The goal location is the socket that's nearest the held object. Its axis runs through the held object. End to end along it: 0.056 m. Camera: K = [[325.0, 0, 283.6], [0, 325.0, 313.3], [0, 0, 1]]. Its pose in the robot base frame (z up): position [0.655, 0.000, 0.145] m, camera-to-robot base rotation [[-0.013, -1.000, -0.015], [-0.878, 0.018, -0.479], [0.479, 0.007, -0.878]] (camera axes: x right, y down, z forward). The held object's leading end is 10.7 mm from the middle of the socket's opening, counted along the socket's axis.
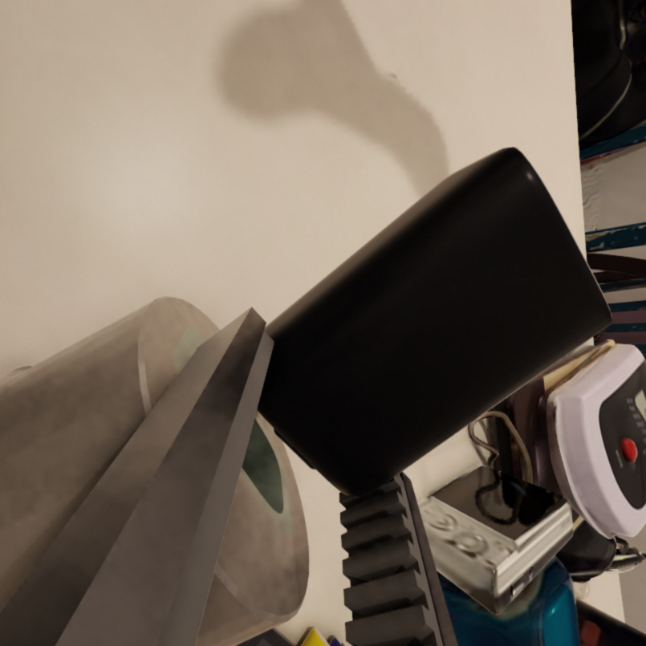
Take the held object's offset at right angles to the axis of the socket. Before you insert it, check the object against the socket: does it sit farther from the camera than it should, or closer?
Closer
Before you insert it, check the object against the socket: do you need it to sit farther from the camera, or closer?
Farther
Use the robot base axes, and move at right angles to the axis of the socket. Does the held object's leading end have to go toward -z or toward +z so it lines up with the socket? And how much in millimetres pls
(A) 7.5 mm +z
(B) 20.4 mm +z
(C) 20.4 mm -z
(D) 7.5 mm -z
D
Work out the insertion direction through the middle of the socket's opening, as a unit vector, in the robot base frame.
[-0.46, 0.76, -0.47]
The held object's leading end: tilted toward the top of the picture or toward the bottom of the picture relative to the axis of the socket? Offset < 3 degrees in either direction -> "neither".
down
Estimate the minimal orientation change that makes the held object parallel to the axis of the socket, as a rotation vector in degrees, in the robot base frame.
[4, -4, -11]
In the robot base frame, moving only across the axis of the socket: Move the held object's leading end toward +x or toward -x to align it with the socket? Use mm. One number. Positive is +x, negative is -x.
+2.5
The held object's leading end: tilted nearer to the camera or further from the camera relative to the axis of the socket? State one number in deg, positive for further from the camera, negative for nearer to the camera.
+7
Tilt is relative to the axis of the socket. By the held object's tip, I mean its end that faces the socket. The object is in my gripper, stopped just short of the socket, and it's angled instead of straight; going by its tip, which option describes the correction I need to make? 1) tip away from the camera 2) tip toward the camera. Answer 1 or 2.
2
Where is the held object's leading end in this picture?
(289, 429)
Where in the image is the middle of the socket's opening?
(241, 426)
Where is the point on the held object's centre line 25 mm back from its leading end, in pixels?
(393, 349)
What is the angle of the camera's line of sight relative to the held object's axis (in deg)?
72
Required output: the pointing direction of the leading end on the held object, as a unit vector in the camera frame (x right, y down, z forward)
[-0.77, 0.63, 0.12]
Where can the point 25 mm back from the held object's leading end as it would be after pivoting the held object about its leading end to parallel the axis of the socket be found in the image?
(405, 370)
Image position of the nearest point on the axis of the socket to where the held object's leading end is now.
(284, 404)
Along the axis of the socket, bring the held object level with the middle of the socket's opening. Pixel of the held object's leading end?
(240, 454)
